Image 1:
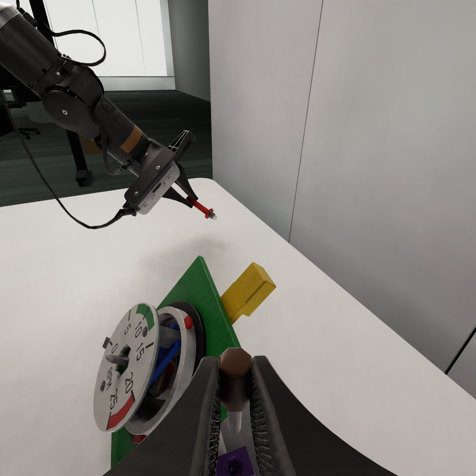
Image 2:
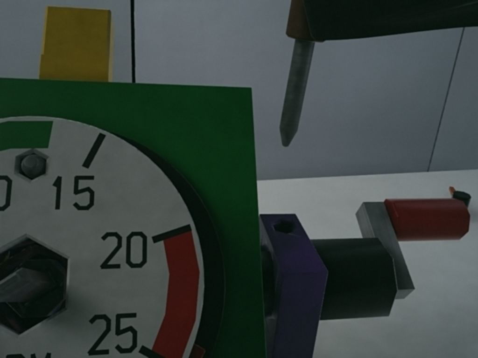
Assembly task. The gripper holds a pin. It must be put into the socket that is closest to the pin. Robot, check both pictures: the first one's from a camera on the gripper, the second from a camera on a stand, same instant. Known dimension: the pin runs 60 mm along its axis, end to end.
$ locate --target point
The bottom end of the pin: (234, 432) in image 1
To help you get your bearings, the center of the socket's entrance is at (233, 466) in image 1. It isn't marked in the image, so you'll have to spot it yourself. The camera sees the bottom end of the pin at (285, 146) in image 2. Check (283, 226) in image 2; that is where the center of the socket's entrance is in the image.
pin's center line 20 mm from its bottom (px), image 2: (296, 85)
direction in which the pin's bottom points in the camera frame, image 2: [-0.13, 0.90, 0.41]
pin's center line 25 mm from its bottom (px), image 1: (234, 407)
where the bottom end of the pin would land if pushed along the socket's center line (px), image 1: (233, 459)
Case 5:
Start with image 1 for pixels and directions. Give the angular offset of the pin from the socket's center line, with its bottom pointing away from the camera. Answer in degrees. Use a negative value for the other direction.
4
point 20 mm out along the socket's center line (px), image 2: (290, 174)
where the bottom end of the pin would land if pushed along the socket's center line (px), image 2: (275, 224)
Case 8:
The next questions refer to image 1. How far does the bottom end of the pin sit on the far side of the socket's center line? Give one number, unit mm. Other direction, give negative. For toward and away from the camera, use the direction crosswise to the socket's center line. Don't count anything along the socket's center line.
2.8
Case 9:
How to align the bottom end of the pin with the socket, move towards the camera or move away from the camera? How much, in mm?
2.8 mm towards
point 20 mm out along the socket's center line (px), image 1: (233, 448)
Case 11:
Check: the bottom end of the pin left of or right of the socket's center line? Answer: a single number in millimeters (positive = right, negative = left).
0.2
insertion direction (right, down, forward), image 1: [-0.02, 0.85, 0.52]
